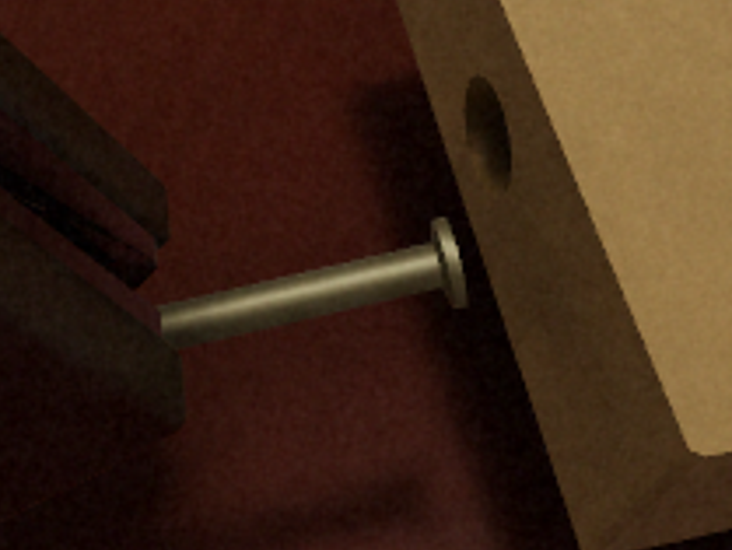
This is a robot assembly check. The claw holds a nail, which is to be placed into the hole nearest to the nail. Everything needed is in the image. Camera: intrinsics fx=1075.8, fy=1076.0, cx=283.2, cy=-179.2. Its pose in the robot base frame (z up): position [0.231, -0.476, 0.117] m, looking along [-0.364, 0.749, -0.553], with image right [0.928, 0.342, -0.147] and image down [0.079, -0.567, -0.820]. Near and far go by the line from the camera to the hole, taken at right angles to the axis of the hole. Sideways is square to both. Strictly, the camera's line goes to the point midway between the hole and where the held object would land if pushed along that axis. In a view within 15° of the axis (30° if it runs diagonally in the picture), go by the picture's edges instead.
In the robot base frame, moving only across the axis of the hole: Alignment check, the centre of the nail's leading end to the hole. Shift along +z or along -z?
+z
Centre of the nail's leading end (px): [454, 260]

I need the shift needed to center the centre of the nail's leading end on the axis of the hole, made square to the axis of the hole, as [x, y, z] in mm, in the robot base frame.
[-3.8, 7.1, 2.9]
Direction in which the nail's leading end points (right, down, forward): [0.98, -0.20, 0.06]

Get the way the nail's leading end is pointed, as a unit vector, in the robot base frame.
[0.87, 0.49, -0.01]

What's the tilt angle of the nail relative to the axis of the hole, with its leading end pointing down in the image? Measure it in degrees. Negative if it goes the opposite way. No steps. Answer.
-4
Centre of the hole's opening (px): [486, 135]

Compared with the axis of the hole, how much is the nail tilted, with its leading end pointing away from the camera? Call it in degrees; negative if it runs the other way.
-11

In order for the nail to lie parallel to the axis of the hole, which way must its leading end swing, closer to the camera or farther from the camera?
Farther

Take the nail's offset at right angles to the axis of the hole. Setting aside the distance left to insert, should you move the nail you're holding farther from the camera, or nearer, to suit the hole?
Farther
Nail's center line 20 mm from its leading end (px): [175, 325]

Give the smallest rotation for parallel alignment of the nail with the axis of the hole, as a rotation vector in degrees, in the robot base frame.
[-5, 10, 3]
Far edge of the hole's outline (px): [467, 141]
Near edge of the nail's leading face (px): [460, 263]
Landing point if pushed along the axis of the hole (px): [521, 250]
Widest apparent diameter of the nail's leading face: 91 px
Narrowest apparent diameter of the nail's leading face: 10 px
